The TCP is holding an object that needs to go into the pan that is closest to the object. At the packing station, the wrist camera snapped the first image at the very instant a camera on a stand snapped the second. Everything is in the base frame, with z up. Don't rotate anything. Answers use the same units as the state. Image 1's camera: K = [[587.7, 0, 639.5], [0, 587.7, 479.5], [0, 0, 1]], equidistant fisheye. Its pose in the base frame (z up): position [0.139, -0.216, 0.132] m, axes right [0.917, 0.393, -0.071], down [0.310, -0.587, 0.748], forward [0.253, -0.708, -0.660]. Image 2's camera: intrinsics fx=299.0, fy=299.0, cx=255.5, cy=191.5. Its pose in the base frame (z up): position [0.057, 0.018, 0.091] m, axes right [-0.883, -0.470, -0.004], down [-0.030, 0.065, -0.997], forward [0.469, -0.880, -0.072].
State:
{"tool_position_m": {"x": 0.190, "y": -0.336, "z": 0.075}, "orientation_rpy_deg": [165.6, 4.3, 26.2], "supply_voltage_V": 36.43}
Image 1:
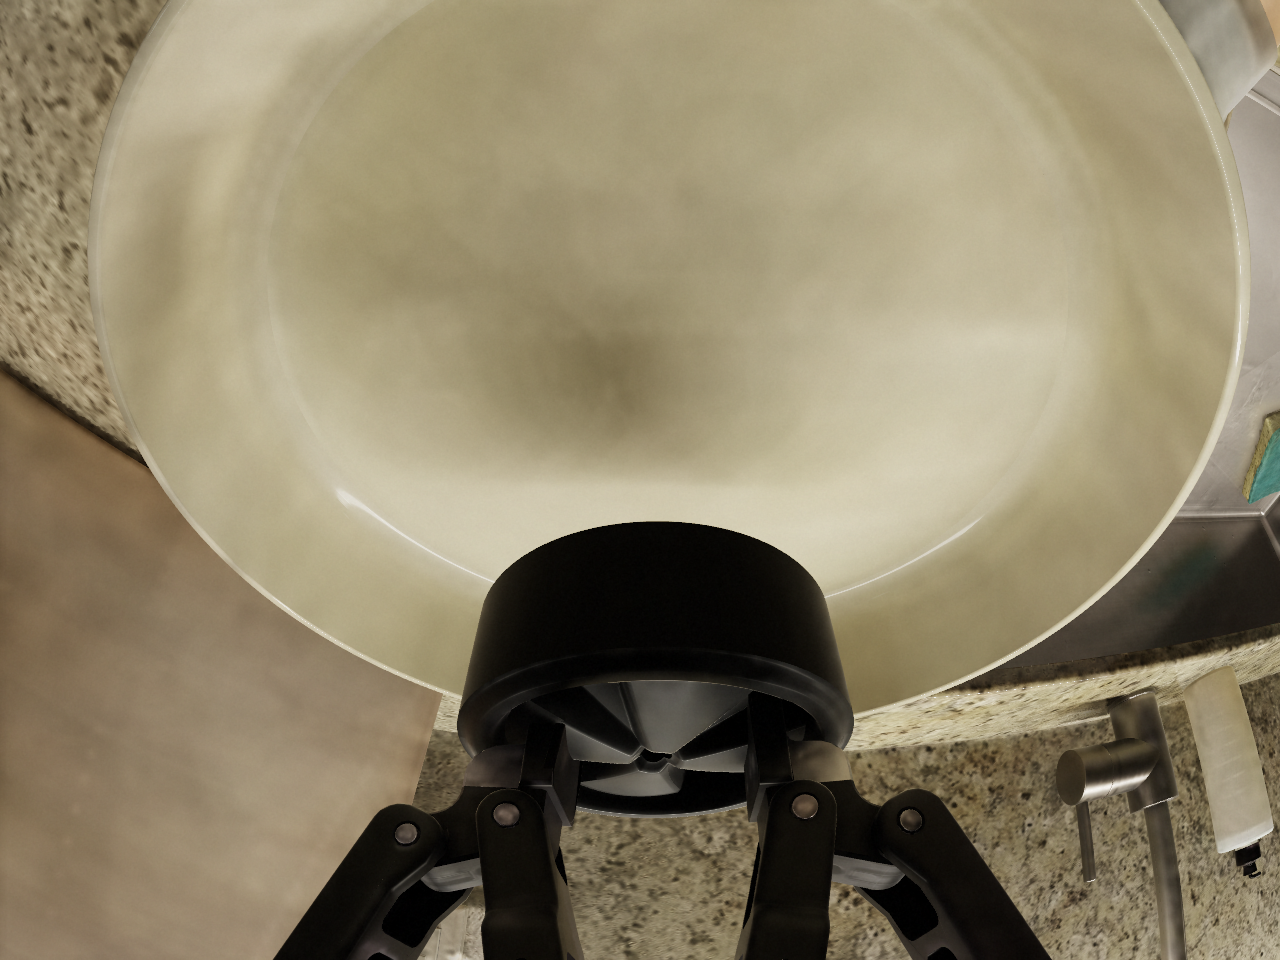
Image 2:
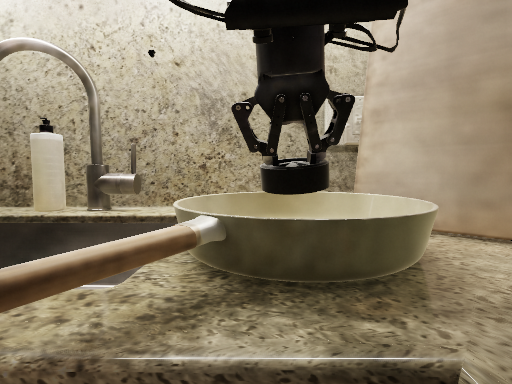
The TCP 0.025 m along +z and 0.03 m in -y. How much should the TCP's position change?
{"x": 0.000, "y": -0.030, "z": 0.025}

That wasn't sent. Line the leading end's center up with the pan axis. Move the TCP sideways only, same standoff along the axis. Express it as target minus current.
{"x": -0.010, "y": 0.015, "z": 0.000}
